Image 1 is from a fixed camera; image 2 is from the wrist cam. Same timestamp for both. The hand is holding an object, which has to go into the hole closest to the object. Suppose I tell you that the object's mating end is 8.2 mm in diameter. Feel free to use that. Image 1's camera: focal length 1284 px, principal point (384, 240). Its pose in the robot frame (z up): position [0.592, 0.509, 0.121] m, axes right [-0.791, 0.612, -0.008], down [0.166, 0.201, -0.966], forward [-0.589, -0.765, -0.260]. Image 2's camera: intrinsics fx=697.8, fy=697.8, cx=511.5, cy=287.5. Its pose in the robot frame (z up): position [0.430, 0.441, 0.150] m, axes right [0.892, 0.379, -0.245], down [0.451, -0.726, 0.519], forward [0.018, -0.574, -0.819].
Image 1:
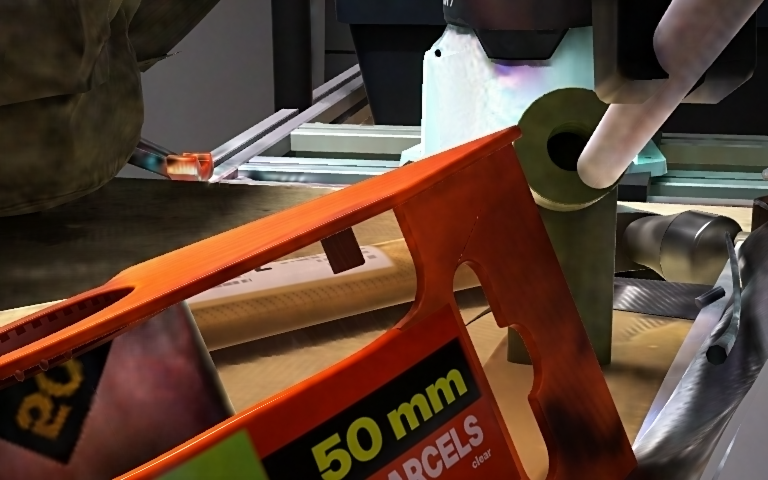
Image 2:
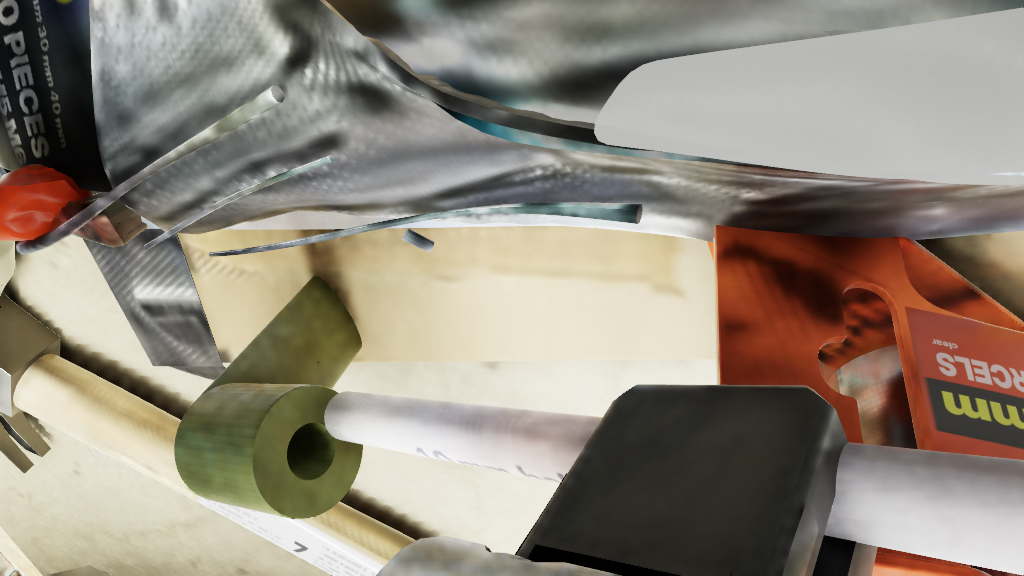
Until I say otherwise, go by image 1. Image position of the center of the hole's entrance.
(572, 145)
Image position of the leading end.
(598, 167)
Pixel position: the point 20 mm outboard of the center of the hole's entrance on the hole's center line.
(580, 134)
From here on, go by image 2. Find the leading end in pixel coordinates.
(344, 415)
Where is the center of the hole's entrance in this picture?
(311, 451)
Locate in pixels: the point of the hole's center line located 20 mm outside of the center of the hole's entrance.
(387, 460)
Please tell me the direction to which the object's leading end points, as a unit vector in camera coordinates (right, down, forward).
[-0.70, 0.05, 0.71]
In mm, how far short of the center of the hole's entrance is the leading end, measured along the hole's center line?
8 mm
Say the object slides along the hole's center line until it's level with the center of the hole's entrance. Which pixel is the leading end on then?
(317, 413)
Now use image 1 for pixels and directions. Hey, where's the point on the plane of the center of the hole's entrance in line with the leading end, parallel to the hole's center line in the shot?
(595, 170)
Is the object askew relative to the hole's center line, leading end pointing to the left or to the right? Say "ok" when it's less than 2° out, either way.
Left
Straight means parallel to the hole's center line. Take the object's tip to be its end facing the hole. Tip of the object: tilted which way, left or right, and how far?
3° to the left
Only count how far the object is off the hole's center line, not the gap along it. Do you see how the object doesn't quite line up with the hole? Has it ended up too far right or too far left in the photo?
It's ended up too far right.
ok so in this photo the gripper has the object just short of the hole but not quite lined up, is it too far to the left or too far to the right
too far to the right
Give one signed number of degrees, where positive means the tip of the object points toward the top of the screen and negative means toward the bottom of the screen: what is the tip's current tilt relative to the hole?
-6
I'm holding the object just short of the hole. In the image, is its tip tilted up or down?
Down
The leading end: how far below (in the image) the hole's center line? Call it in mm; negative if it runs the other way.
5
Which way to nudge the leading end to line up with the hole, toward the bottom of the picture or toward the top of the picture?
Up
